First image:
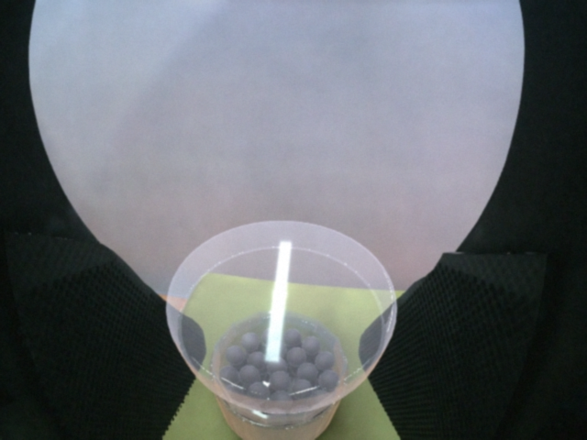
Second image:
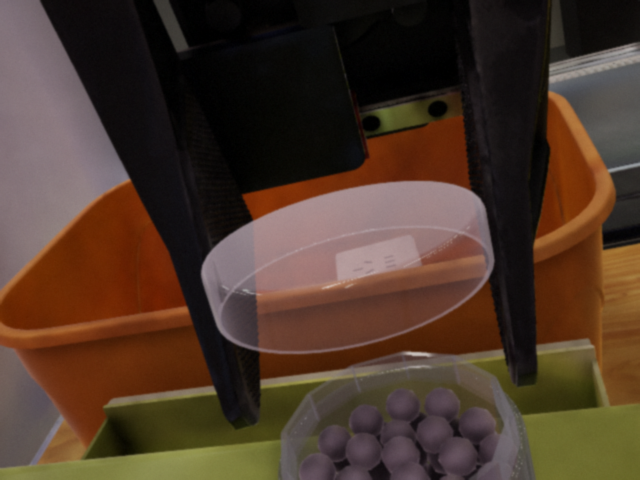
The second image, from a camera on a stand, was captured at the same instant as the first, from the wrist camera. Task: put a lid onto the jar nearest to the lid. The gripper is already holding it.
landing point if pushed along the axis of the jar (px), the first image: [279, 372]
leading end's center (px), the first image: [281, 311]
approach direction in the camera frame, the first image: [-0.05, 0.89, 0.45]
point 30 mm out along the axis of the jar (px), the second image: [358, 313]
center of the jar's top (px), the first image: [278, 357]
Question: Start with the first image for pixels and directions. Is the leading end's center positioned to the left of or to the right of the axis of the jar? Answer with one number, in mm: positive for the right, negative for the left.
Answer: 0
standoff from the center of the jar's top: 34 mm
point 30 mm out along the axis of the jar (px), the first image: [280, 304]
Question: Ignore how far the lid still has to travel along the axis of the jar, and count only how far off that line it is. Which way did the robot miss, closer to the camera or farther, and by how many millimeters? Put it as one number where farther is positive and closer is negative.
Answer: -7 mm
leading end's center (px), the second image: [351, 280]
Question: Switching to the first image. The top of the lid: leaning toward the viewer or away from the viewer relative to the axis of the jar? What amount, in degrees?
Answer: toward, 6 degrees
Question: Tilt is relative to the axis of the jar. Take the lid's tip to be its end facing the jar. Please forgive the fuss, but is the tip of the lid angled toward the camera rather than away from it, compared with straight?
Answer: No
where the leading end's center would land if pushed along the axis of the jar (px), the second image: [388, 404]
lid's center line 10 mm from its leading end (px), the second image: [340, 237]
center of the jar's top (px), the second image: [391, 424]
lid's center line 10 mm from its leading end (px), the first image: [281, 288]
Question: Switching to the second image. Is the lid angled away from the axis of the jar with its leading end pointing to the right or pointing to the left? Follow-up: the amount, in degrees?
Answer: left, 2 degrees
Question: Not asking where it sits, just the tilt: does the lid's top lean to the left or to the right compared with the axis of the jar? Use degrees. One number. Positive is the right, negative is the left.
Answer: 2
